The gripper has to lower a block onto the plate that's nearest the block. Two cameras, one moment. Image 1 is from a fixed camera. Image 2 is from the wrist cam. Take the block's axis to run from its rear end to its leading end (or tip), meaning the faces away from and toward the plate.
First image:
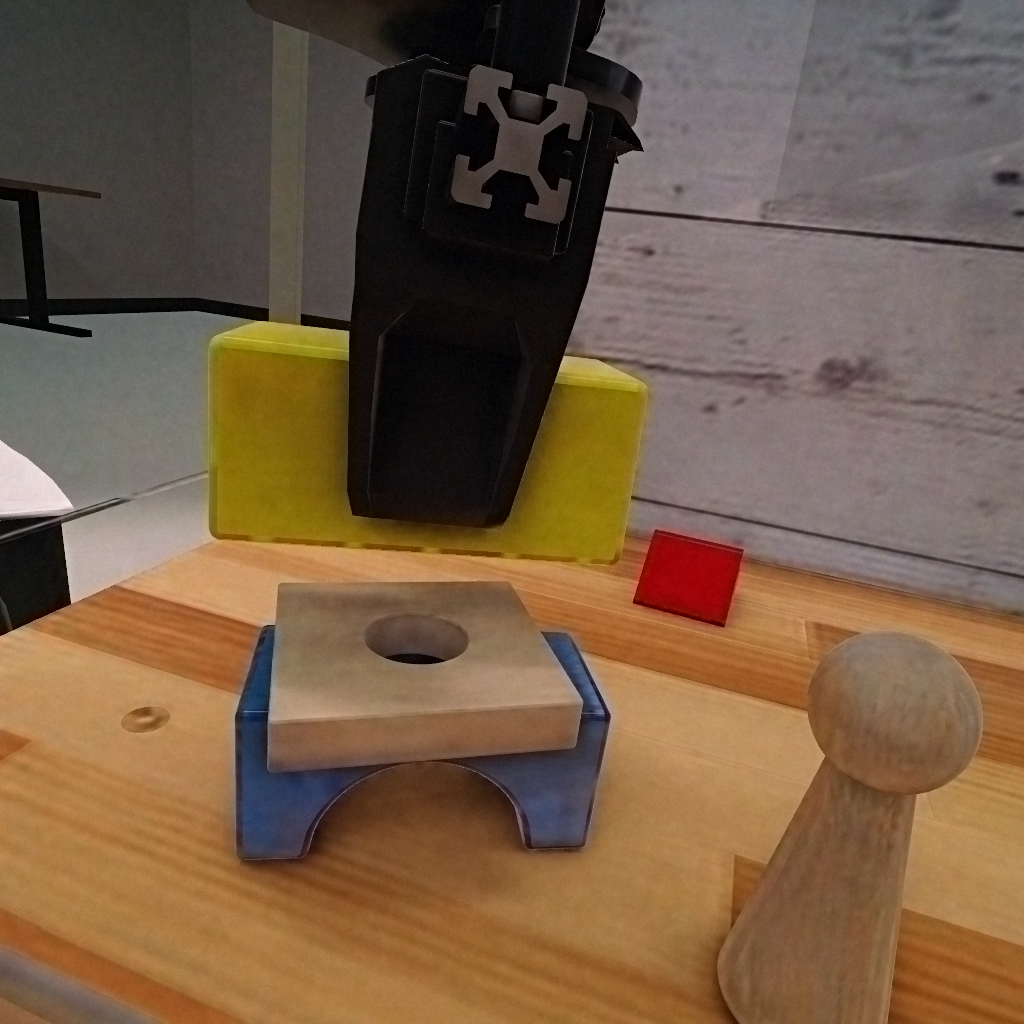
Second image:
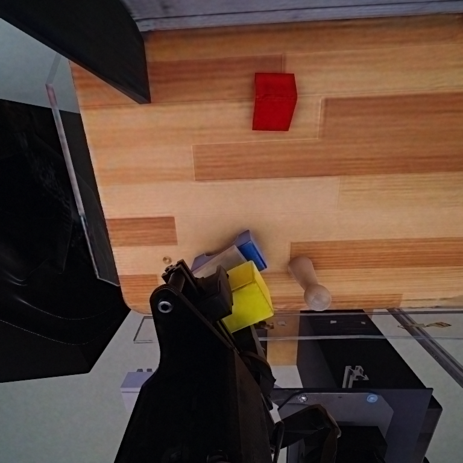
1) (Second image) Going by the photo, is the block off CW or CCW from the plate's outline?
It's off 8° CW.

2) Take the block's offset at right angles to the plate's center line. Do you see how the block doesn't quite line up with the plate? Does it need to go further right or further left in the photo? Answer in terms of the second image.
It needs to go further right.

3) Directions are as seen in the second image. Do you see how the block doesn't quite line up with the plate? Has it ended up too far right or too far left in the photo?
It's ended up too far left.

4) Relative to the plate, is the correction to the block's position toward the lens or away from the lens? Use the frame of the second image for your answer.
Away from the lens

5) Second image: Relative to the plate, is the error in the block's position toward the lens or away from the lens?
Toward the lens

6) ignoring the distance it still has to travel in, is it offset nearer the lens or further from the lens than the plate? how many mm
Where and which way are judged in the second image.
nearer the lens, 3.5 mm
